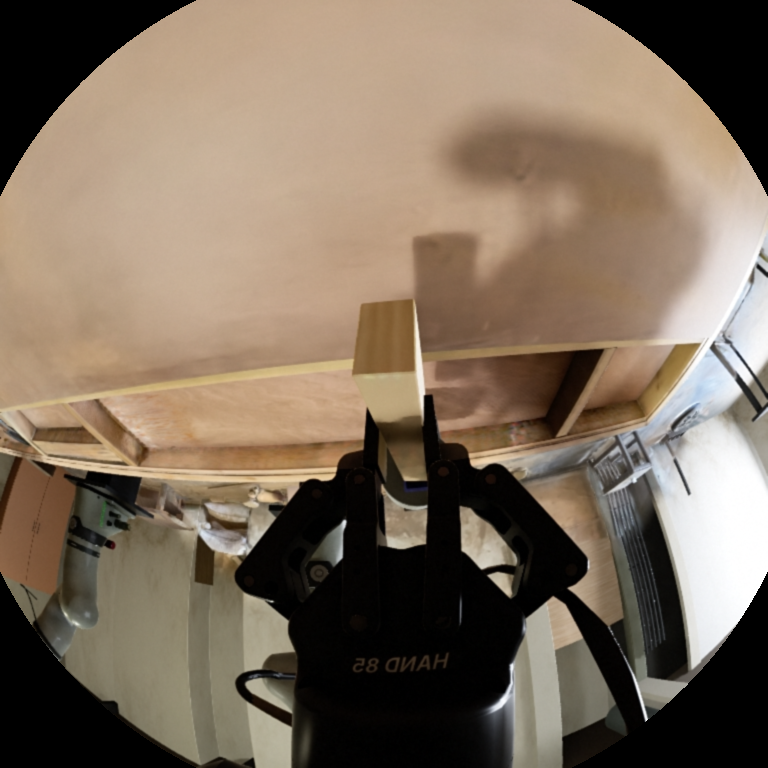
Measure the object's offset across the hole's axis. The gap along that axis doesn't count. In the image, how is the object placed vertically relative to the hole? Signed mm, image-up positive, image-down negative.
+2.6 mm
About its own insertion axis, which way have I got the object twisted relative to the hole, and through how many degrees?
Clockwise, through 5.4 degrees.
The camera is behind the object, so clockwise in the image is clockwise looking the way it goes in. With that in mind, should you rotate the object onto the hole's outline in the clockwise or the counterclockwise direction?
Rotate it in the counterclockwise direction.
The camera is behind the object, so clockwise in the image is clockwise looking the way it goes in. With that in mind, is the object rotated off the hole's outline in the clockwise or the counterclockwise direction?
It's rotated off in the clockwise direction.
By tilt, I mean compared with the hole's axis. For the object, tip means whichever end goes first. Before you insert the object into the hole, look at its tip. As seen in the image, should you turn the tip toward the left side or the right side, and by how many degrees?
The left side, 6.3 degrees
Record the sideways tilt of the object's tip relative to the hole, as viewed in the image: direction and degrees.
Right, 6.3°
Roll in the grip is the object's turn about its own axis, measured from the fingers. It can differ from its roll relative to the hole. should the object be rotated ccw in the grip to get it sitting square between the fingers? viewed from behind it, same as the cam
yes
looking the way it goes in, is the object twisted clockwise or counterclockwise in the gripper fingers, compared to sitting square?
clockwise
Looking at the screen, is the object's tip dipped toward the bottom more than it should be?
Yes
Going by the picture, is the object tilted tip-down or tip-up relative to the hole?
tip-down
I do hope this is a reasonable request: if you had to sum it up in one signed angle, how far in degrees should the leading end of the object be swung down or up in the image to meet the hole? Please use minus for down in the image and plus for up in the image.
+2.9°
